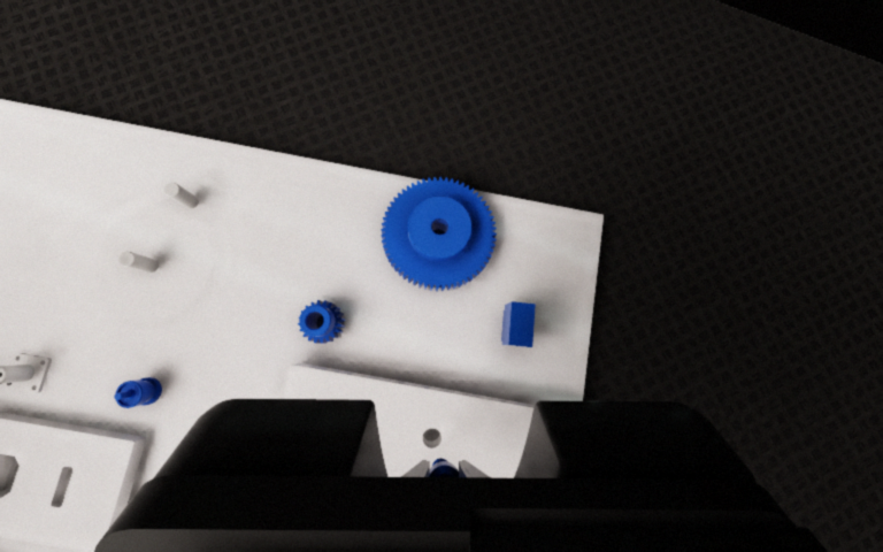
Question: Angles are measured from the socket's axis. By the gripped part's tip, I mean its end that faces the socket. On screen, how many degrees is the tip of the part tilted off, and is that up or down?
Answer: 5.3°, down
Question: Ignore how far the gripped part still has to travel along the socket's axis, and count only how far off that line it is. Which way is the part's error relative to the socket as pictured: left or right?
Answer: Right
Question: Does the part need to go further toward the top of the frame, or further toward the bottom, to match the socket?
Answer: Further toward the top
